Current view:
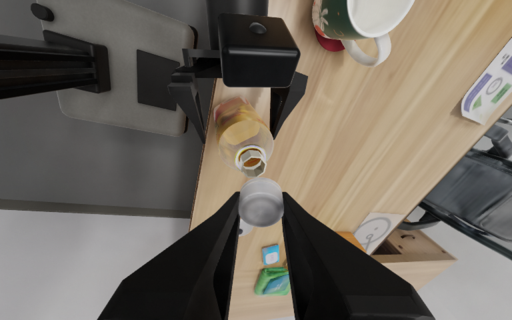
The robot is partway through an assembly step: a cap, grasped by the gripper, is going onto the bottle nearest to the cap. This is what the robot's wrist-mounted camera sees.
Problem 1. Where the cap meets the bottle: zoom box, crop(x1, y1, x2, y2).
crop(210, 140, 310, 240)
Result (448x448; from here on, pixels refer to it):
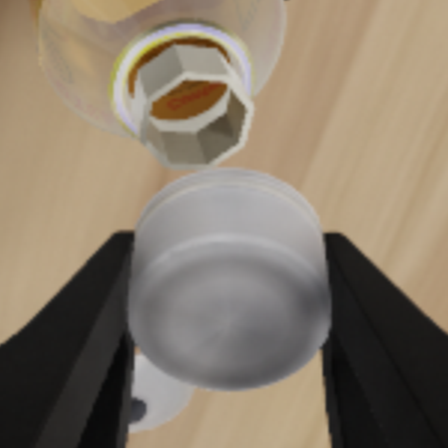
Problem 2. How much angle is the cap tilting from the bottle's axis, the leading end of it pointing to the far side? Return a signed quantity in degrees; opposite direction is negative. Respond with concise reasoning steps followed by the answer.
Leading end at (228, 248)
10 mm back along its center line: (228, 292)
If it were straight, that would be at (243, 294)
The difference has a component of 4.9 px to the near side
At about 4.91 px/mm, that's 4.9 / 4.91 = 1.0 mm
Its back end leans asin(1.0 / 10) = 6° that way, so its leading end points to the far side
So: 6
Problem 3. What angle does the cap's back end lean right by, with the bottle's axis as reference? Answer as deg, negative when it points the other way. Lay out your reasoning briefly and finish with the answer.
Leading end at (228, 248)
10 mm back along its center line: (228, 292)
If it were straight, that would be at (243, 294)
The difference has a component of 13.6 px left
At about 6.93 px/mm, that's 13.6 / 6.93 = 2.0 mm
Its back end leans asin(2.0 / 10) = 12° that way, so its leading end points right
So: -12
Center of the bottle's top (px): (196, 123)
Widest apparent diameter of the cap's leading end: 192 px
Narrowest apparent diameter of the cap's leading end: 152 px
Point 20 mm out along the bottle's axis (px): (218, 182)
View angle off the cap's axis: 39 deg
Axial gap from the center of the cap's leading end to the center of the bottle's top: 37.3 mm
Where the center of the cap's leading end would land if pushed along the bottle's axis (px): (185, 123)
